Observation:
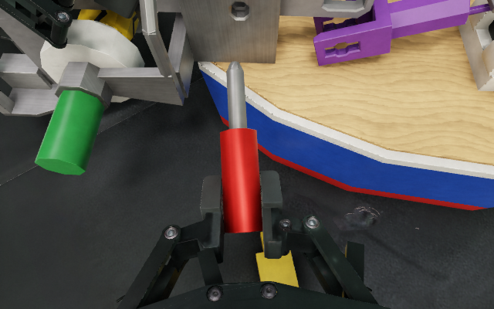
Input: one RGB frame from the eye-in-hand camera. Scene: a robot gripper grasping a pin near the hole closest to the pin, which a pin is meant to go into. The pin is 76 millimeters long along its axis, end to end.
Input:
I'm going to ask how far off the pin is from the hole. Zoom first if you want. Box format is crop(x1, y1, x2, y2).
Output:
crop(140, 0, 320, 180)
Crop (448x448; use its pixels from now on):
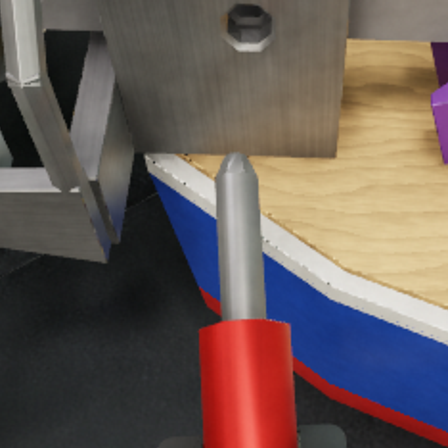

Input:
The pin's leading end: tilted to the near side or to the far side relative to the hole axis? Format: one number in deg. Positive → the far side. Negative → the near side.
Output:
-13

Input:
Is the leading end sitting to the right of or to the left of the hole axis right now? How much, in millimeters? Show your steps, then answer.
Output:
Leading end at [235, 157], hole at [248, 27]
Gap along the axis ≈ 30.9 mm
Pushed straight in, it lands at [247, 37]
Its miss has a component of 0.1 px left
Scale that way ≈ 4.95 px/mm
Offset = 0.1 / 4.95 = 0.0 mm
Final answer: 0.0 mm

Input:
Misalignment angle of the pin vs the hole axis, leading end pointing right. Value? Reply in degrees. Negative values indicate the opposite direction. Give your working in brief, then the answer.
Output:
Leading end at [235, 157]
50 mm back along its center line: [250, 422]
If it were straight, that would be at [210, 404]
The difference has a component of 43.2 px right
At about 5.95 px/mm, that's 43.2 / 5.95 = 7.3 mm
Its rear end leans asin(7.3 / 50) = 8° that way, so its leading end points left
Final answer: -8

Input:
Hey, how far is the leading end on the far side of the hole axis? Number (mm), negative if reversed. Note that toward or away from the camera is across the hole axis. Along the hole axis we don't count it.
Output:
2.3

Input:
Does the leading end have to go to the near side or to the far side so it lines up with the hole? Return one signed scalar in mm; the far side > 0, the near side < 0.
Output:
-2.3

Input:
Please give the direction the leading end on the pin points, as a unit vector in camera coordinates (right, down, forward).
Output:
[-0.06, -0.98, 0.17]

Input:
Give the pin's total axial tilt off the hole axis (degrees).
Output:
16°
